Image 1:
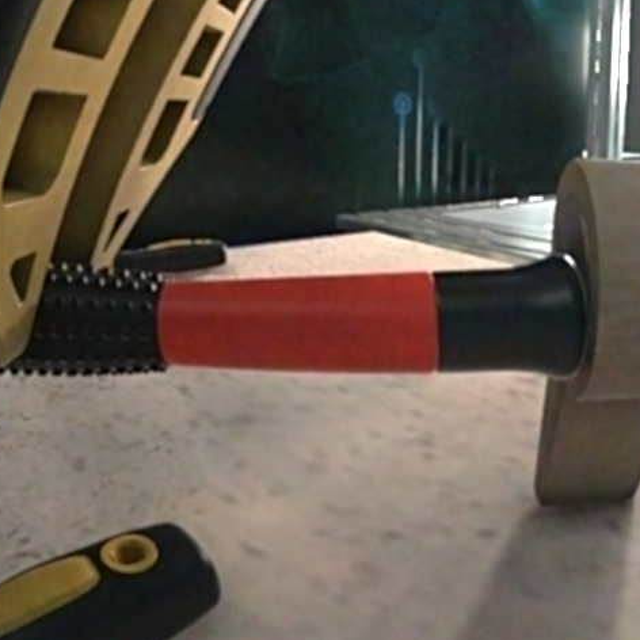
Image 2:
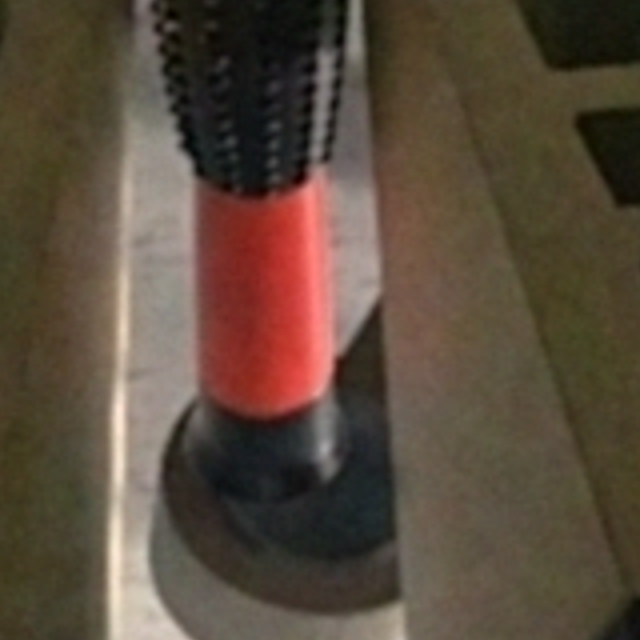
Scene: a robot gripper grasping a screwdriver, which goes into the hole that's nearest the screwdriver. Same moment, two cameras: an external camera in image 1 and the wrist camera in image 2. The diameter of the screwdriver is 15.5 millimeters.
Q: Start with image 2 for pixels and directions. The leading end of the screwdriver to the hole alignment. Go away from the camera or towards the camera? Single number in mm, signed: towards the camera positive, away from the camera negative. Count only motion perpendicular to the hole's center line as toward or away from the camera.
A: 1.8
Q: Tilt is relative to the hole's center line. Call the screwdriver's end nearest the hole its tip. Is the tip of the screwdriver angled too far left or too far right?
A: Too far right
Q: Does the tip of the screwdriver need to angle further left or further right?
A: Further left
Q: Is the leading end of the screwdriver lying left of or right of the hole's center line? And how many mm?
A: 6.2 mm left
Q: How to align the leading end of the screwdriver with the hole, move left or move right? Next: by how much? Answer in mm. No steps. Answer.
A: 6.2 mm right
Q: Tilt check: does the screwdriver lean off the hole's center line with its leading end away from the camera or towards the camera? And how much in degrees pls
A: 2° away
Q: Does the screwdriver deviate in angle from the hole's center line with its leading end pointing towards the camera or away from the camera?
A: away
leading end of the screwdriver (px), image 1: (571, 316)
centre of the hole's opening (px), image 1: (570, 279)
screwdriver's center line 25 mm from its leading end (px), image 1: (365, 324)
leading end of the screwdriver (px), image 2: (266, 446)
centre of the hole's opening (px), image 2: (323, 478)
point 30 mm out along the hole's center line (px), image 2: (372, 321)
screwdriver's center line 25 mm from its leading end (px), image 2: (262, 316)
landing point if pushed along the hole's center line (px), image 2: (265, 450)
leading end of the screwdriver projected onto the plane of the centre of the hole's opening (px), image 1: (578, 316)
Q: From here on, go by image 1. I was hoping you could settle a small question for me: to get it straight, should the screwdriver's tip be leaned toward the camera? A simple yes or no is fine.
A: Yes
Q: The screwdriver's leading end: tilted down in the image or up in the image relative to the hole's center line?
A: up
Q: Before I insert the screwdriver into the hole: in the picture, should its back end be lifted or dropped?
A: Lifted
